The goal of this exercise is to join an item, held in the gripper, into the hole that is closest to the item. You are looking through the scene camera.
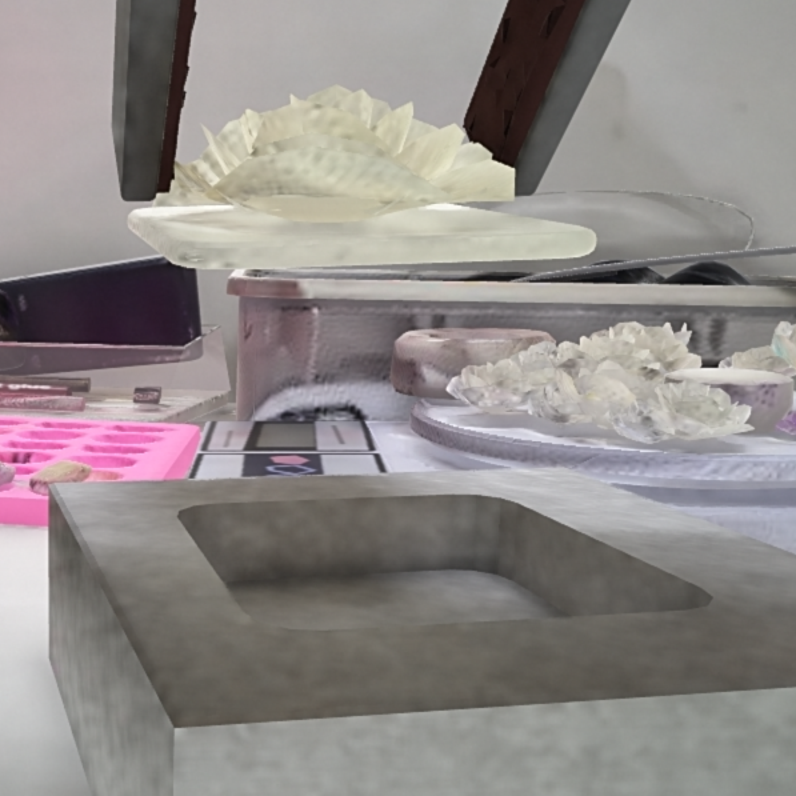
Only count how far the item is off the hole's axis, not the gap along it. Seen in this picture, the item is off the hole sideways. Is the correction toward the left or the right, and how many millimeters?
Toward the right, 14 mm
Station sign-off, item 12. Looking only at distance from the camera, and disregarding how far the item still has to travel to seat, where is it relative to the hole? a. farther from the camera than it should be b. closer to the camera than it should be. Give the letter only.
a
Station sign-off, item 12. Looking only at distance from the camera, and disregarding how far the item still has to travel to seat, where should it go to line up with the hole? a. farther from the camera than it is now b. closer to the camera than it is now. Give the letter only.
b
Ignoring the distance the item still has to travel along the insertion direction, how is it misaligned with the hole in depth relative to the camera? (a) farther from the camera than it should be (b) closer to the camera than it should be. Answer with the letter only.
a
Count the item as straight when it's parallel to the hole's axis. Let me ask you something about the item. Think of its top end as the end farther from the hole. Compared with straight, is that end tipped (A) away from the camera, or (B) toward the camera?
B
